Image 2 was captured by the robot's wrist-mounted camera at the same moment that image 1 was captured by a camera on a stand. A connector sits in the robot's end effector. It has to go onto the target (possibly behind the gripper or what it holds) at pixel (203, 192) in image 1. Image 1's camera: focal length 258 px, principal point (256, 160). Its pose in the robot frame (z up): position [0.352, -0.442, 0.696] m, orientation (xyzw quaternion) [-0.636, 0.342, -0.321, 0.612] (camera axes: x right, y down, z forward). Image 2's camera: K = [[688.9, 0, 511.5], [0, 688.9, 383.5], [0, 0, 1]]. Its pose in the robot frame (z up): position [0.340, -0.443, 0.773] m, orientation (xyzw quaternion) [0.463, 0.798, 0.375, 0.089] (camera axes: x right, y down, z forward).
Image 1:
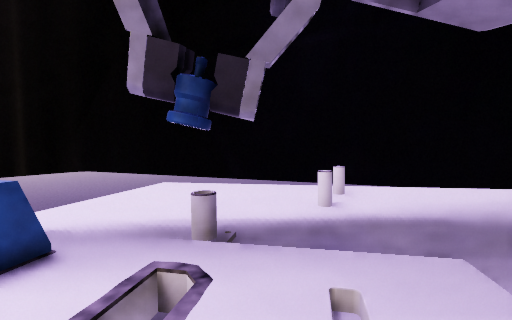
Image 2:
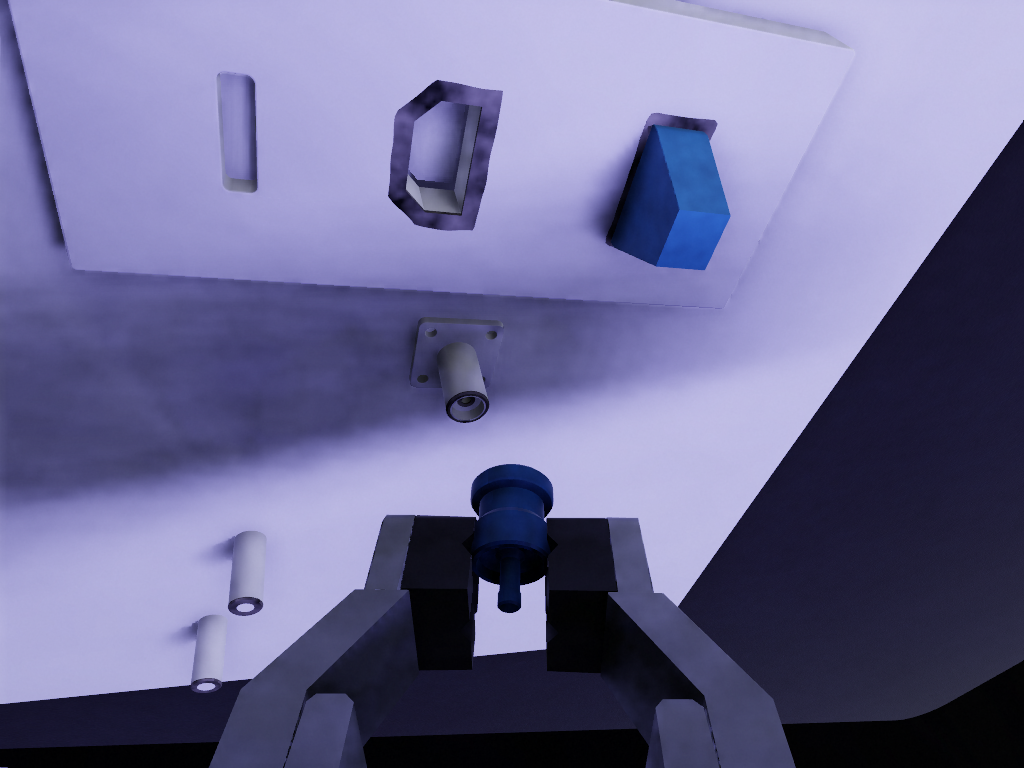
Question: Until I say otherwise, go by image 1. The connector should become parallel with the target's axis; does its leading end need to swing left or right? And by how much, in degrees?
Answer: 13 deg right
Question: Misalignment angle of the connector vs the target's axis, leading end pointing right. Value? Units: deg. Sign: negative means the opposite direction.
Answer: -13
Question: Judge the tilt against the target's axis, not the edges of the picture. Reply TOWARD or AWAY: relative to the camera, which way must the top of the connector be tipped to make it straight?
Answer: AWAY
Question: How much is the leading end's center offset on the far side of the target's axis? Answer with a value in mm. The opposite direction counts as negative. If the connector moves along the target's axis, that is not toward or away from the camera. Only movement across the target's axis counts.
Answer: -0.7
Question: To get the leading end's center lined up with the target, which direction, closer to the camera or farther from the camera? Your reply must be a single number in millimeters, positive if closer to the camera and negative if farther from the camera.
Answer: -0.7
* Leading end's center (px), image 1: (188, 126)
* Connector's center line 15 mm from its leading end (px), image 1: (198, 79)
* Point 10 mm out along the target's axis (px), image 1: (203, 161)
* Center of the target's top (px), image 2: (468, 408)
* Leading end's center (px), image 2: (512, 488)
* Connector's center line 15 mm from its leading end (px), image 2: (510, 567)
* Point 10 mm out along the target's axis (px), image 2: (476, 447)
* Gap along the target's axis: 21.5 mm
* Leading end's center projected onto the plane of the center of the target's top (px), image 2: (489, 399)
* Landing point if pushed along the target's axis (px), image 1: (189, 193)
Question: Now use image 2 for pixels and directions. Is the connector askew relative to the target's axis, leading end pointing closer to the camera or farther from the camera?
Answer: Farther
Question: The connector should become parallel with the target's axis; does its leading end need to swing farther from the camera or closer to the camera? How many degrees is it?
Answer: 2 deg closer
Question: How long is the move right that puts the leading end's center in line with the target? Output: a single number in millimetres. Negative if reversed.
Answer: -4.3
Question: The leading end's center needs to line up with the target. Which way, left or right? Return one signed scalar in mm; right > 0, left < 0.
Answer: -4.3
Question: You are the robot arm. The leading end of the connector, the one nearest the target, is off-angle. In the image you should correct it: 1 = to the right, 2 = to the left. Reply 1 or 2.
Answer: 2
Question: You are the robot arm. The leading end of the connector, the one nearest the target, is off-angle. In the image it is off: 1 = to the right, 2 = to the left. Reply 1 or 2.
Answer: 1
